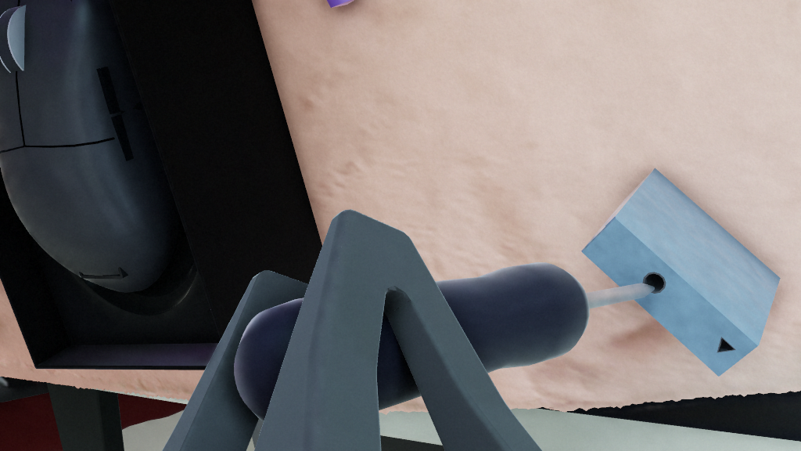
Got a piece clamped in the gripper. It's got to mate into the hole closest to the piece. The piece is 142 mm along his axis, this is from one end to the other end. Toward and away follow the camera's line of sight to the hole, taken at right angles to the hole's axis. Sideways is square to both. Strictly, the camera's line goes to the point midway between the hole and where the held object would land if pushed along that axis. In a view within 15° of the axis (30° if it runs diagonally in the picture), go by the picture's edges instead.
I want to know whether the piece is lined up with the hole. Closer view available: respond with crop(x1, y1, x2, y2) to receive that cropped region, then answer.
crop(570, 260, 680, 370)
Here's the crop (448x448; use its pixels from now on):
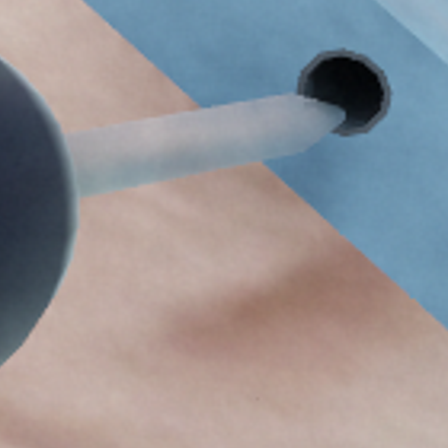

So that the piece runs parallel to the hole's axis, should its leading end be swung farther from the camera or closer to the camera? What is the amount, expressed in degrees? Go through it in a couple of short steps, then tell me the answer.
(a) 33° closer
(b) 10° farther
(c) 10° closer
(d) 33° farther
Leading end at [337, 114]
30 mm back along its center line: [133, 158]
If it were straight, that would be at [215, 315]
The difference has a component of 77.9 px closer to the camera
At about 14.38 px/mm, that's 77.9 / 14.38 = 5.4 mm
Its rear end leans asin(5.4 / 30) = 10° that way, so its leading end points farther from the camera
Final answer: c
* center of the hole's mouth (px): [343, 92]
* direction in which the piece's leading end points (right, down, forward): [0.63, -0.03, 0.78]
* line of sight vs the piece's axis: 24°
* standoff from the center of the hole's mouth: 3.3 mm
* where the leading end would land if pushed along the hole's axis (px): [349, 95]
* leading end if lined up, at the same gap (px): [331, 112]
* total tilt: 20°
